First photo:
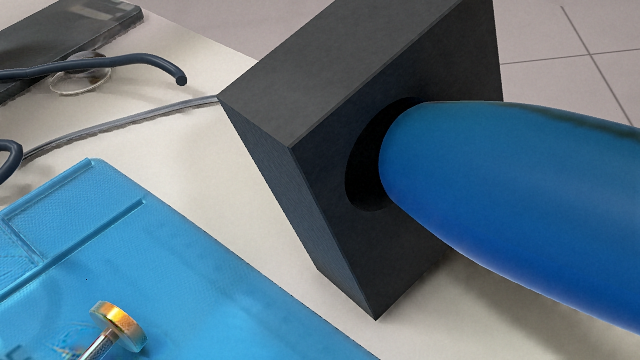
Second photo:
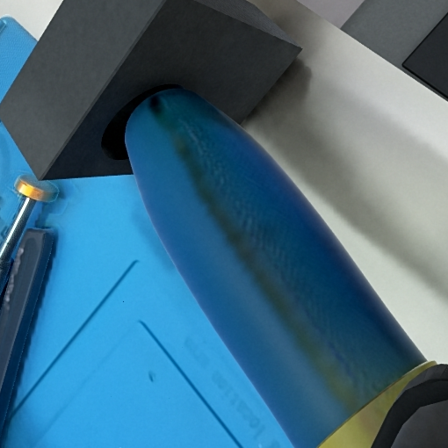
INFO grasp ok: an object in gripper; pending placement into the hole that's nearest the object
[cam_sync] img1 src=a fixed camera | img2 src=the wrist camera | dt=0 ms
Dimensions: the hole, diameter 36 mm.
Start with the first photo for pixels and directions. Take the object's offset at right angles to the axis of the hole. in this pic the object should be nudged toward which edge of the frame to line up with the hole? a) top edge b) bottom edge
b
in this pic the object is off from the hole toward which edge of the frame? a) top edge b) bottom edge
a
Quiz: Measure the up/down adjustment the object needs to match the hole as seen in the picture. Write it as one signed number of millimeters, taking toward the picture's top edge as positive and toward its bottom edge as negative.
-3.9 mm
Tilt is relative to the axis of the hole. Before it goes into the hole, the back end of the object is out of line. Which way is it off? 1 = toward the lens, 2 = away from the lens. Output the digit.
1
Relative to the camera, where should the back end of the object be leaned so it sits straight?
Away from the camera
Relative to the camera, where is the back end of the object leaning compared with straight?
Toward the camera
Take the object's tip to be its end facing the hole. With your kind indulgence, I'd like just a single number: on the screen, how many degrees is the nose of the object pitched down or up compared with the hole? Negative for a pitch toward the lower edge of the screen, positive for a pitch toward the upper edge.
-8°
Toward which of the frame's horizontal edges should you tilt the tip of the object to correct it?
Toward the top edge
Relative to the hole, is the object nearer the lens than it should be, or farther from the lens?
Farther
